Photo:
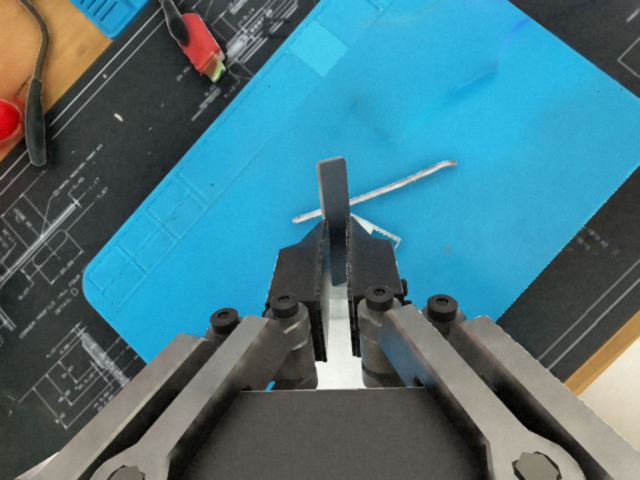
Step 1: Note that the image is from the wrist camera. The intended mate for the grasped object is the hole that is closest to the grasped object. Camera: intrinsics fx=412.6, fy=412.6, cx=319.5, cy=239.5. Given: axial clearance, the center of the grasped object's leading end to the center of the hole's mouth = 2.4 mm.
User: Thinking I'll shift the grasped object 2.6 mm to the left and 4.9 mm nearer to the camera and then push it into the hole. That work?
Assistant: No. Swing the grasped object's tail end 3° to the right, pivoting on its leading end. Twist it 26° clockwise, as seen from its tail end. Then make that move, and guide it straight in.
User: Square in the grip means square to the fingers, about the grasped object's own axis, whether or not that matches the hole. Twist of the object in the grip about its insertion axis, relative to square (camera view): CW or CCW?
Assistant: CCW
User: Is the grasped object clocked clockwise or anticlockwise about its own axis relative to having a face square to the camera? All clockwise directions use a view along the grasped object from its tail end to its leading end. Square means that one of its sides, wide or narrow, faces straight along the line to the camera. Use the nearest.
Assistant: Anticlockwise
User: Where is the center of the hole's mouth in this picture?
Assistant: (336, 292)
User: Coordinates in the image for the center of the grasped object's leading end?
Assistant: (342, 281)
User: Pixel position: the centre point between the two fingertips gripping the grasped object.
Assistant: (338, 221)
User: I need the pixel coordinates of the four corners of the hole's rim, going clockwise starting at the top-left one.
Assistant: (318, 286), (356, 287), (355, 299), (315, 299)
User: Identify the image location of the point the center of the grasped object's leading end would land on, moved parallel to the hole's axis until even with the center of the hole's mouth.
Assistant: (342, 286)
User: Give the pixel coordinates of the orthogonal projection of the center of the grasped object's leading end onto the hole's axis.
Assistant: (336, 287)
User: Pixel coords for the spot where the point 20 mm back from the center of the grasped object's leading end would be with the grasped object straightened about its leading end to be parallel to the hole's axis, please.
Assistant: (340, 235)
